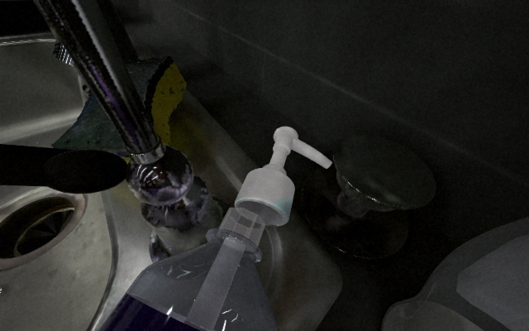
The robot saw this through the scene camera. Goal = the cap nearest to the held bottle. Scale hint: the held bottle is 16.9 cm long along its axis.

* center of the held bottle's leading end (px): (245, 219)
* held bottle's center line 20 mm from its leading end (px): (225, 265)
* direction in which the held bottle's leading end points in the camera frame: [0.31, -0.68, 0.67]
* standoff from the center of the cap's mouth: 2.1 mm
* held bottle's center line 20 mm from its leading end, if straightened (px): (227, 267)
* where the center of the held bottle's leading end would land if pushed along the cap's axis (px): (247, 214)

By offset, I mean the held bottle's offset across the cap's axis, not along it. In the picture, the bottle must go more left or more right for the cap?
More right

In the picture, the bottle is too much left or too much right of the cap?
Too much left

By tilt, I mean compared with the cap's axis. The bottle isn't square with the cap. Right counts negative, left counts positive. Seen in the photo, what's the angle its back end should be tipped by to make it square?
-3°

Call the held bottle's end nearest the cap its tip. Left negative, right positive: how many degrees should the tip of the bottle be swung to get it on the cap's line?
-3°

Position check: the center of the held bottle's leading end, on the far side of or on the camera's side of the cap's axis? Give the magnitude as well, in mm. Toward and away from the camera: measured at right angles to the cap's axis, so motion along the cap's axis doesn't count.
6.6 mm to the far side

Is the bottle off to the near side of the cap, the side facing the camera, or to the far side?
far

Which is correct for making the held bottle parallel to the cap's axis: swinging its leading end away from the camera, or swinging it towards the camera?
towards

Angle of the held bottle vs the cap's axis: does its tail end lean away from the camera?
no
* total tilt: 6°
